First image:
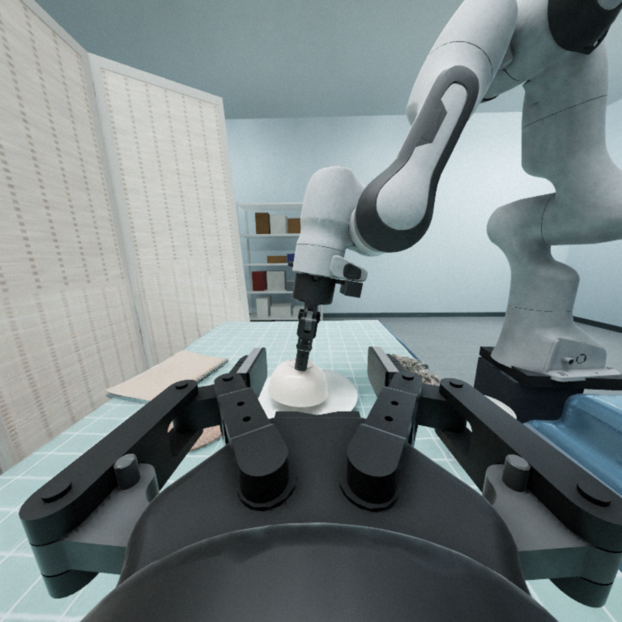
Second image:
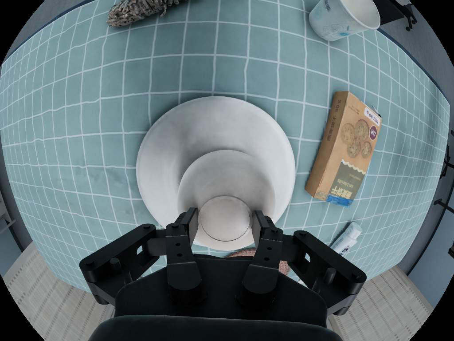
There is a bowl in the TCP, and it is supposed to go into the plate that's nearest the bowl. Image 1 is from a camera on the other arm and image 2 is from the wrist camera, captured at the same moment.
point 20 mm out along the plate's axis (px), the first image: (305, 382)
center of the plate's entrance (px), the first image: (306, 391)
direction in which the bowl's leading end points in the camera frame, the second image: [0.02, -0.20, 0.98]
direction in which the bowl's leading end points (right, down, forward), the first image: [-0.10, 0.98, 0.14]
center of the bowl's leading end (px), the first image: (297, 390)
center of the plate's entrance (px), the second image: (216, 183)
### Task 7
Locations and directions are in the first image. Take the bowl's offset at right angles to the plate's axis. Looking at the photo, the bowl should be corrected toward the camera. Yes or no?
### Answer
No
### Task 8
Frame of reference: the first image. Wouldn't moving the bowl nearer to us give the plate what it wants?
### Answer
No
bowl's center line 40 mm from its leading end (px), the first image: (299, 371)
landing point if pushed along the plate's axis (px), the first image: (297, 395)
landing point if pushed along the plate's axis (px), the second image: (225, 195)
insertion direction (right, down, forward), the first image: [0.01, 0.98, 0.22]
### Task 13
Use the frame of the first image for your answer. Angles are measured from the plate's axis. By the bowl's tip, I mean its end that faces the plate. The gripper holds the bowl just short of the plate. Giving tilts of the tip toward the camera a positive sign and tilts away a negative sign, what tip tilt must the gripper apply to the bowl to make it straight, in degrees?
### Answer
-4.4°
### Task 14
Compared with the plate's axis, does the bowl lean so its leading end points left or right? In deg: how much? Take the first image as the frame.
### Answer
left, 6.7°
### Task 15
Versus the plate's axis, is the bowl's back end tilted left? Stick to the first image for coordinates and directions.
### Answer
no
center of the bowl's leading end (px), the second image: (226, 198)
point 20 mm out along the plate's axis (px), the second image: (216, 190)
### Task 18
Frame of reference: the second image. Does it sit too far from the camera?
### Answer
Yes.
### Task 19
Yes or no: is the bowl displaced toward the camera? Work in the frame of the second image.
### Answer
No
